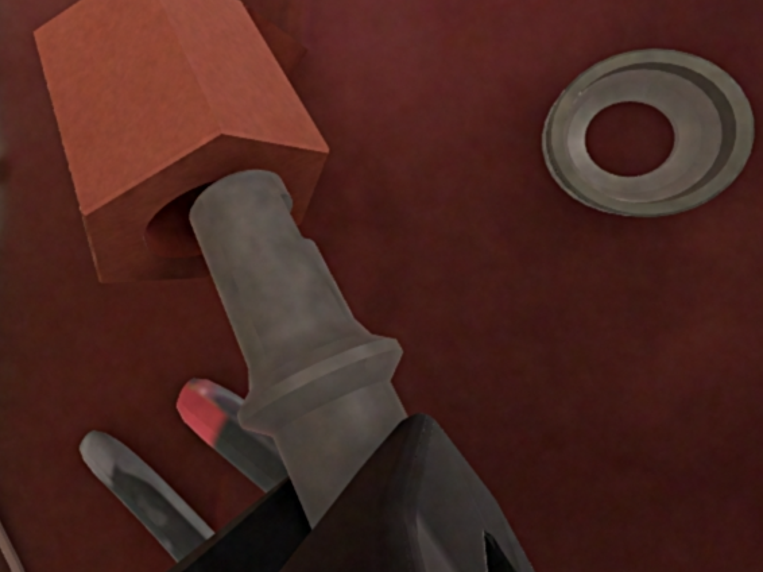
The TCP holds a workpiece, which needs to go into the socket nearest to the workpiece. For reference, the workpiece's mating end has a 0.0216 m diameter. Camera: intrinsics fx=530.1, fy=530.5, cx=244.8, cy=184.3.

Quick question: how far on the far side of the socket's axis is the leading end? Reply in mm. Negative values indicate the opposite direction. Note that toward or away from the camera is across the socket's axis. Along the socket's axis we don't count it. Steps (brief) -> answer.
Leading end at (234, 197), socket at (211, 220)
Gap along the axis ≈ 1.9 mm
Pushed straight in, it lands at (230, 188)
Its miss has a component of 22.1 px towards the camera
Scale that way ≈ 2.83 px/mm
Offset = 22.1 / 2.83 = 7.8 mm
Answer: -7.8

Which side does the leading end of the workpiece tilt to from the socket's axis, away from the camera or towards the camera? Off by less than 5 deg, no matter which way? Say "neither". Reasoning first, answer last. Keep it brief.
Leading end at (234, 197)
30 mm back along its center line: (315, 372)
If it were straight, that would be at (314, 372)
The difference has a component of 0.3 px away from the camera
At about 1.3 px/mm, that's 0.3 / 1.3 = 0.2 mm
Its back end leans asin(0.2 / 30) = 0° that way
Answer: neither

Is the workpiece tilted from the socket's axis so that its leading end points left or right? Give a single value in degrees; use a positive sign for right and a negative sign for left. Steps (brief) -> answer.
Leading end at (234, 197)
30 mm back along its center line: (315, 372)
If it were straight, that would be at (314, 372)
The difference has a component of 1.1 px right
At about 7.34 px/mm, that's 1.1 / 7.34 = 0.1 mm
Its back end leans asin(0.1 / 30) = 0° that way
Answer: 0
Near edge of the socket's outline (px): (194, 187)
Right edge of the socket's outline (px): (274, 192)
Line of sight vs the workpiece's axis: 61 deg
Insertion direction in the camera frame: [-0.37, -0.78, 0.50]
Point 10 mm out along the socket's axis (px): (231, 268)
